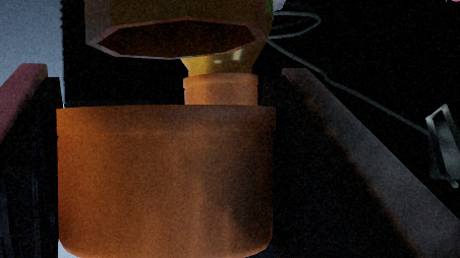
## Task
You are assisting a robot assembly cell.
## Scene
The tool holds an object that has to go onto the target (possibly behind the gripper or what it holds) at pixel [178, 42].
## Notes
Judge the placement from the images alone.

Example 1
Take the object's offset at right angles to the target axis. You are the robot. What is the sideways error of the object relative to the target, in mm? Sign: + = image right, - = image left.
-2 mm

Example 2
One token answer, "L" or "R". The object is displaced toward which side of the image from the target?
L

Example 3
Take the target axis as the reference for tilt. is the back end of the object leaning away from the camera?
yes

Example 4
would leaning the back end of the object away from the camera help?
no

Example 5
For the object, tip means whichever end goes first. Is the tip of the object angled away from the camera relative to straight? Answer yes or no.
no
